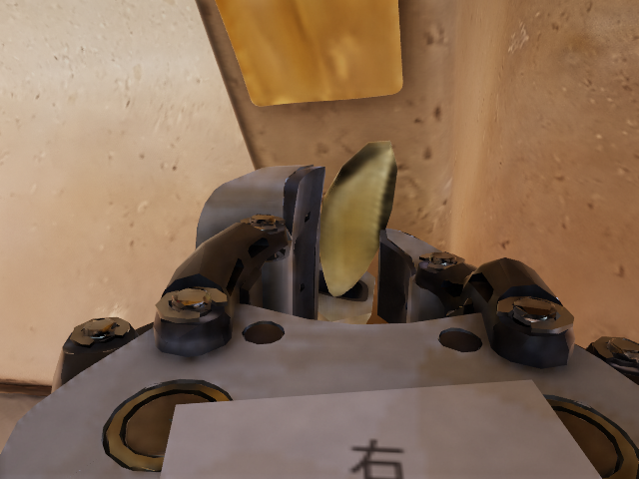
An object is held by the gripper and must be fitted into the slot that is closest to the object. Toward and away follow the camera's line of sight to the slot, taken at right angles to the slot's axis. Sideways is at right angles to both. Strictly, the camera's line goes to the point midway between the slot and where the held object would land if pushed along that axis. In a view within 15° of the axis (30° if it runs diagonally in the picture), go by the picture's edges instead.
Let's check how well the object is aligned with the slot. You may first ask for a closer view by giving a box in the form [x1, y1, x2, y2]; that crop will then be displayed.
[240, 160, 440, 360]
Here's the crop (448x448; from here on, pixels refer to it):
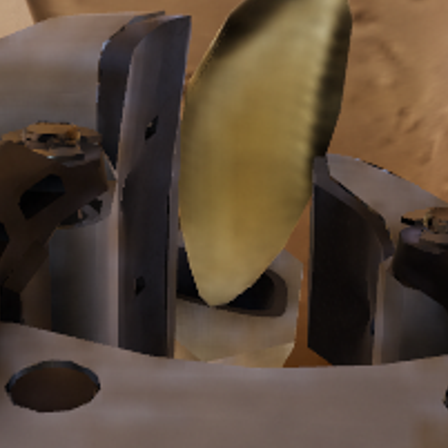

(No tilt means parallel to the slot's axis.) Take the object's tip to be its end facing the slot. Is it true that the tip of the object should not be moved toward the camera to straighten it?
Yes

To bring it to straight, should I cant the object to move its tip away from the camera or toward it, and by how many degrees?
Tip away from the camera, 5°

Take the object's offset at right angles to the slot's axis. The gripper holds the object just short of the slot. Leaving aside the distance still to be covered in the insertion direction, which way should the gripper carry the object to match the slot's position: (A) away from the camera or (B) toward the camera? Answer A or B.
A

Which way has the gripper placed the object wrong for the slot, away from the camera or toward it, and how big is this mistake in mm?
Toward the camera, 5.2 mm.

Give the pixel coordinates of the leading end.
[213, 303]

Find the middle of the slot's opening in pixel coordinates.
[218, 280]

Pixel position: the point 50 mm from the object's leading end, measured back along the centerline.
[293, 24]

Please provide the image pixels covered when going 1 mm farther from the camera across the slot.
5.4

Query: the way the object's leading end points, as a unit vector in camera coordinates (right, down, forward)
[-0.16, 0.71, 0.69]

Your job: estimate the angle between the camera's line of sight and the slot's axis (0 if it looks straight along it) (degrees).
36°

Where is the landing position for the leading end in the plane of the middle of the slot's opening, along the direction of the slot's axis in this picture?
[210, 308]
